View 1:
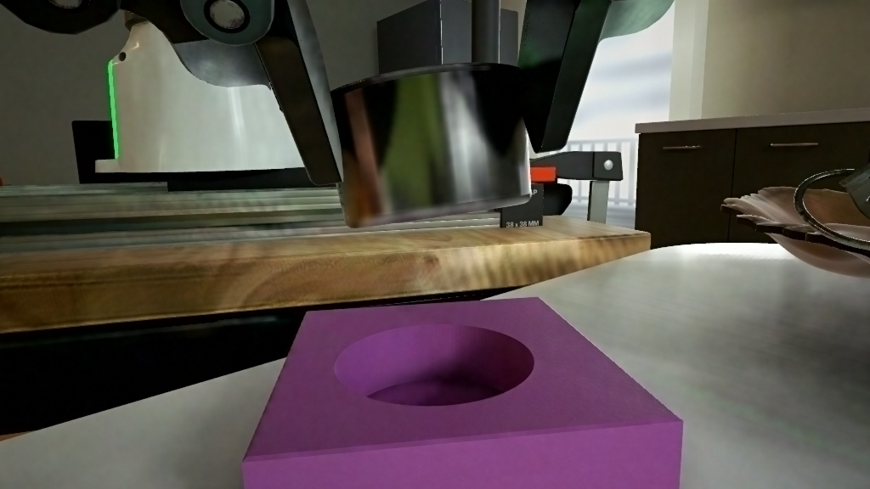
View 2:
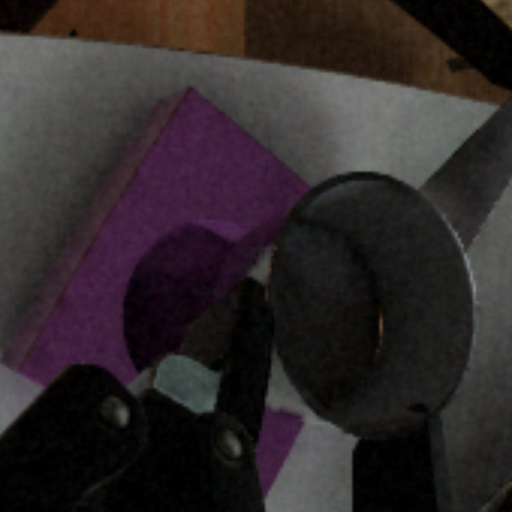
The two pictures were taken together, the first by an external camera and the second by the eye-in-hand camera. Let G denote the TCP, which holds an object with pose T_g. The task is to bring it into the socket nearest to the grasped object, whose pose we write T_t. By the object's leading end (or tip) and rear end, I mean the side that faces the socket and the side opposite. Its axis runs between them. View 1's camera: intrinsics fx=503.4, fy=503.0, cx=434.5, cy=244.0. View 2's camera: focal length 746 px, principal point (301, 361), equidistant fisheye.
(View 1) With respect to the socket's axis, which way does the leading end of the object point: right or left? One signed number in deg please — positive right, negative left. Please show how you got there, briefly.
Leading end at (439, 216)
30 mm back along its center line: (422, 100)
If it were straight, that would be at (435, 97)
The difference has a component of 13.7 px left
At about 3.94 px/mm, that's 13.7 / 3.94 = 3.5 mm
Its rear end leans asin(3.5 / 30) = 7° that way, so its leading end points right
So: 7

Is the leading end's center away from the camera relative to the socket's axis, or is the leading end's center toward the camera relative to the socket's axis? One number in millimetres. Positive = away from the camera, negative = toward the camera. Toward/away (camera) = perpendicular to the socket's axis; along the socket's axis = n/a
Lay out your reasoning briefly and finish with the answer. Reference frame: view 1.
View 1: leading end at (439, 216), socket at (434, 357)
View 2: leading end at (301, 317), socket at (211, 315)
Let g be the gap along the axis, d the offset away from view 1's camera, and s the offset to the right in view 1
s ≈ 2.3 mm
In view 1 it looks 35.9 mm out along the axis: 0.92 g + 0.39 d = 35.9
In view 2 it looks -2.3 mm across the axis (down is positive): -0.86 d + 0.51 s = -2.3
Solving: g = 37.3 mm, d = 4.0 mm
So: 4.0

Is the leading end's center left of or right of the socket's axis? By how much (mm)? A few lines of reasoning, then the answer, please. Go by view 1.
Leading end at (439, 216), socket at (434, 357)
Gap along the axis ≈ 37.3 mm
Pushed straight in, it lands at (442, 351)
Its miss has a component of 8.5 px right
Scale that way ≈ 3.7 px/mm
Offset = 8.5 / 3.7 = 2.3 mm
So: Right, 2.3 mm

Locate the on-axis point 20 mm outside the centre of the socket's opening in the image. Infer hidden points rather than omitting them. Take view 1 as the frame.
(432, 284)

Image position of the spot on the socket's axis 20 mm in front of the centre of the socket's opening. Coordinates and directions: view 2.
(248, 320)

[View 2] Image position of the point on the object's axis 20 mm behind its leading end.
(352, 308)

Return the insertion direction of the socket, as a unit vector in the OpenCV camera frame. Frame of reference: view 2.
[-0.57, -0.11, 0.81]

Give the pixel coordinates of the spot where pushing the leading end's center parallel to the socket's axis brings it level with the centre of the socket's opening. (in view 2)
(224, 308)
